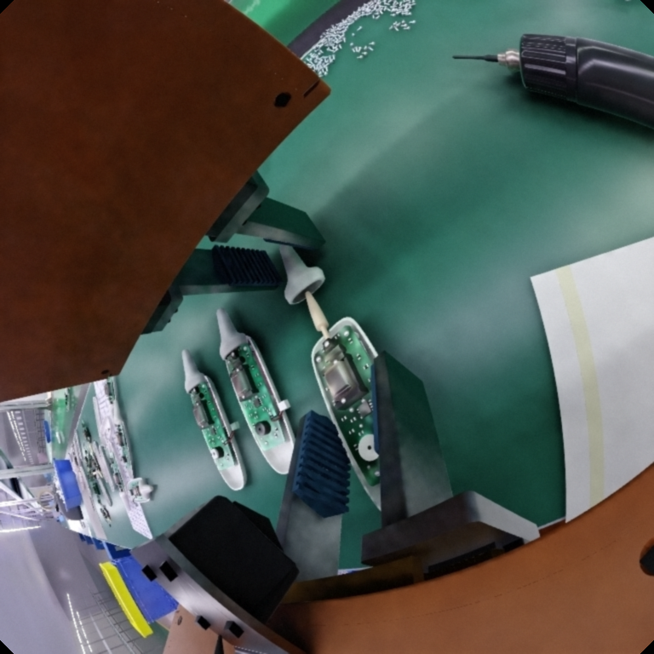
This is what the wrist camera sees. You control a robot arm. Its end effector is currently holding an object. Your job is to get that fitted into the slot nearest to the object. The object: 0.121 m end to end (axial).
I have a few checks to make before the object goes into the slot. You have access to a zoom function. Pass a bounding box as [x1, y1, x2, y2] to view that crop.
[260, 260, 360, 360]
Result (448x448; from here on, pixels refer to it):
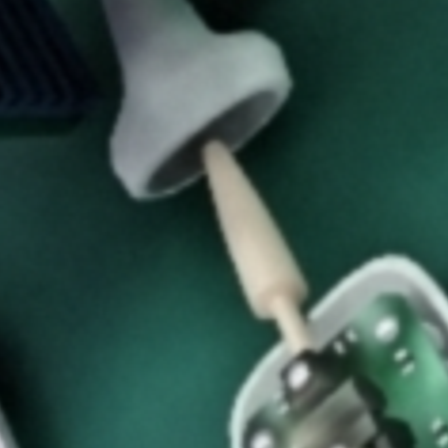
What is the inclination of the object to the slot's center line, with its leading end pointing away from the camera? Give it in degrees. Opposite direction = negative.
18
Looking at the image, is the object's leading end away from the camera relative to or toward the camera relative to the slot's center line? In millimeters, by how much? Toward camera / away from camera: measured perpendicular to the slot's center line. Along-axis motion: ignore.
Toward, 1.0 mm
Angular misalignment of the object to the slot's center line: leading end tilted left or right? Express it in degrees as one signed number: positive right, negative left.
1
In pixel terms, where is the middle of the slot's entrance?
(210, 142)
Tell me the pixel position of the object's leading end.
(212, 149)
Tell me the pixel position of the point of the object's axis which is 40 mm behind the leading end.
(330, 409)
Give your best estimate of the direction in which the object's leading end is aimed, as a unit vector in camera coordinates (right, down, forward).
[-0.34, -0.74, 0.58]
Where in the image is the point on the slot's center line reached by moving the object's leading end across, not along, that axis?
(215, 151)
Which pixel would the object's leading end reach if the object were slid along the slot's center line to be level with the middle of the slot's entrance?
(208, 140)
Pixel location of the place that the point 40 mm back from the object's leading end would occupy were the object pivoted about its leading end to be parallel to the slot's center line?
(357, 442)
